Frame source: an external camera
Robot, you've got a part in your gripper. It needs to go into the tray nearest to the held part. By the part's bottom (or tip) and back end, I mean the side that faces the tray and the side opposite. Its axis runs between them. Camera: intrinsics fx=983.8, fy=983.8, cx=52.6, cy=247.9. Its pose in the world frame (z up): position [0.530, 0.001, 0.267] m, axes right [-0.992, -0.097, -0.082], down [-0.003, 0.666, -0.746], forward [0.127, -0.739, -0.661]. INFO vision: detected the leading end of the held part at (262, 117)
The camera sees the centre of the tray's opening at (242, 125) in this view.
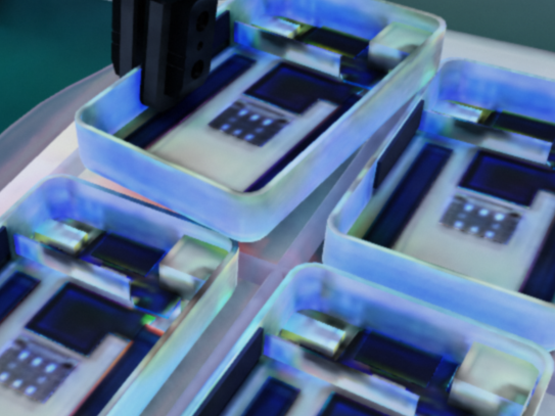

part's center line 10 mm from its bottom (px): (263, 91)
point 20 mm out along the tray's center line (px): (245, 75)
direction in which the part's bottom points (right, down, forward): [0.13, 0.73, 0.67]

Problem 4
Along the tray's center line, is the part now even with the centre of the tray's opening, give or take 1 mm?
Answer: no
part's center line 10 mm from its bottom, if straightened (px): (264, 91)
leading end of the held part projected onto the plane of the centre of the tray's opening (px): (259, 162)

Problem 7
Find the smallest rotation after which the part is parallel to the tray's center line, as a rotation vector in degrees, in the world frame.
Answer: [1, -2, 0]

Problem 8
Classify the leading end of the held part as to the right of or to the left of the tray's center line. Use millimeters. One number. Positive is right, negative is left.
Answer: 6.4

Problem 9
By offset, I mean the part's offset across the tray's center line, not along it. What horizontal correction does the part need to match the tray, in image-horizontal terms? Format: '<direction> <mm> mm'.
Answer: left 6.4 mm

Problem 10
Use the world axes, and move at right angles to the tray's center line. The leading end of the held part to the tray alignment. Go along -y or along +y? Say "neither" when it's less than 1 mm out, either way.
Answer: -y

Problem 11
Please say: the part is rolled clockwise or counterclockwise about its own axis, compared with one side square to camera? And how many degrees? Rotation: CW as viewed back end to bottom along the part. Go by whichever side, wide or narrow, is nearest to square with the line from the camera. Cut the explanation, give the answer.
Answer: 34 degrees clockwise

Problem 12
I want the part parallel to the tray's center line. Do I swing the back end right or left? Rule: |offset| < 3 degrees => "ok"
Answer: ok

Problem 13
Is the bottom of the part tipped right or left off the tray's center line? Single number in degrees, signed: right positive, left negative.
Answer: 2

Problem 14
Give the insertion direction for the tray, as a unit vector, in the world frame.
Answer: [0.00, 0.00, -1.00]

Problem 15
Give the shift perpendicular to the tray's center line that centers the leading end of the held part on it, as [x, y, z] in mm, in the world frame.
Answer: [4.5, -21.8, 0.0]

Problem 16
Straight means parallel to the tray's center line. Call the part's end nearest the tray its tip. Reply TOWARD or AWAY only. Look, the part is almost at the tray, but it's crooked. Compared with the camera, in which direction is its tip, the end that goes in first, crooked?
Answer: AWAY

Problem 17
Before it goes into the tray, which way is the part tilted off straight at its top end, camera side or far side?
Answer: Camera side

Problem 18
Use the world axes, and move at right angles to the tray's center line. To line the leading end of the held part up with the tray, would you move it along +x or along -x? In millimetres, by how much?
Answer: 4.5 mm +x

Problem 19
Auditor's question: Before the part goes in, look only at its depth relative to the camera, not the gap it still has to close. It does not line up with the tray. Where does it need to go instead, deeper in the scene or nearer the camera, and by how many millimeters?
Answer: Deeper in the scene, 21.3 mm

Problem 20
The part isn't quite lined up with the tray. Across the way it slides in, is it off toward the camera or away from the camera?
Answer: toward

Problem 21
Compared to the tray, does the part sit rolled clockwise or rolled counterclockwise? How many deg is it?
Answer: 9 degrees clockwise

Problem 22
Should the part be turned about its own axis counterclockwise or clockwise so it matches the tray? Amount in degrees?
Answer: 9 degrees counterclockwise
